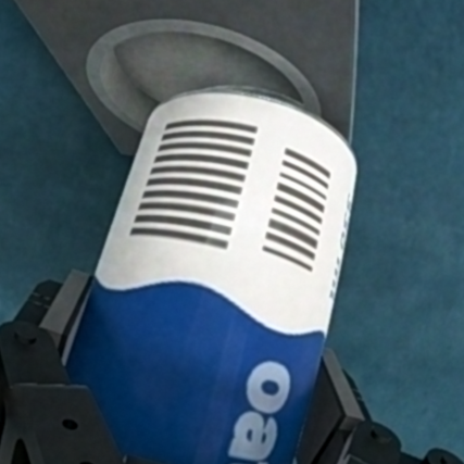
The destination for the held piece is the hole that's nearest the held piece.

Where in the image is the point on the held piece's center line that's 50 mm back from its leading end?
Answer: (215, 287)
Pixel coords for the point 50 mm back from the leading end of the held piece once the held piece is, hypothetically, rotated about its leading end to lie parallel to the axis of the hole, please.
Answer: (217, 287)
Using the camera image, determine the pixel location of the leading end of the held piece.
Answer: (255, 133)
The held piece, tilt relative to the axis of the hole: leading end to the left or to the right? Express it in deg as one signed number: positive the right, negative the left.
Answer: +1
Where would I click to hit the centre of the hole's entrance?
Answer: (200, 101)
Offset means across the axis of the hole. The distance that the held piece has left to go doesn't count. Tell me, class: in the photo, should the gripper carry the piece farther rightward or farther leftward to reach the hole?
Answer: It should carry it farther leftward.
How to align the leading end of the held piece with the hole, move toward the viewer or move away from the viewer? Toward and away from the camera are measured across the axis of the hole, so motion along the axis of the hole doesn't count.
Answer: Toward
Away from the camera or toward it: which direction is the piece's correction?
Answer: Toward the camera.
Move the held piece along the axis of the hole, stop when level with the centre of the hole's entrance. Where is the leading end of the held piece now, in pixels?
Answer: (258, 119)
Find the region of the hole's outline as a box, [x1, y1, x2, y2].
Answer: [100, 31, 305, 153]
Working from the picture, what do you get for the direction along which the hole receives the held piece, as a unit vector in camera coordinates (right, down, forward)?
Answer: [0.28, -0.90, 0.34]
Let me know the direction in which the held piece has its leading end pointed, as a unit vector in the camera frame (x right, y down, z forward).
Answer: [0.29, -0.89, 0.34]
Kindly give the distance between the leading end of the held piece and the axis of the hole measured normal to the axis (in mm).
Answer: 19.2 mm
